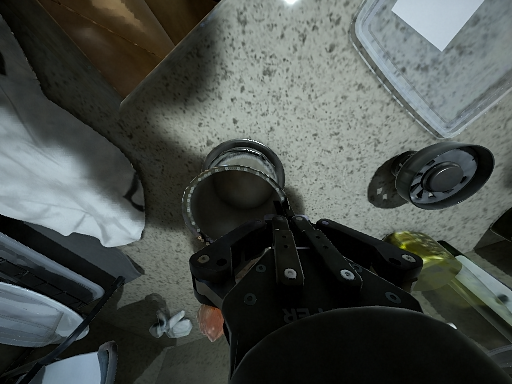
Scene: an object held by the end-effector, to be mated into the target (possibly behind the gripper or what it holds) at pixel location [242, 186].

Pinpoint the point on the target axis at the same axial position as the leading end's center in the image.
(241, 188)

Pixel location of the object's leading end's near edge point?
(249, 152)

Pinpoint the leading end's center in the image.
(243, 183)

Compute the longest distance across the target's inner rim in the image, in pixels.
72 px

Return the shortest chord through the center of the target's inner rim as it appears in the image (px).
64 px

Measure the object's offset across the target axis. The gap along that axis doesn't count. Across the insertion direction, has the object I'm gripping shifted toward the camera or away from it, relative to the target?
It has shifted toward the camera.

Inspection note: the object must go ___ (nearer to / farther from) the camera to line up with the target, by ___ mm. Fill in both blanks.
Farther from, 9 mm

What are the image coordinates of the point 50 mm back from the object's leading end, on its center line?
(239, 200)

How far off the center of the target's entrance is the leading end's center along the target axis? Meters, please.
Can't tell exactly at this size: probably 0.000 to 0.013 m. A closer look would settle it.

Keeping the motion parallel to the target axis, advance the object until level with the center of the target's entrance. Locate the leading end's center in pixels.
(243, 181)

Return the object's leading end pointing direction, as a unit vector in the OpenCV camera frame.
[0.02, -0.46, 0.89]
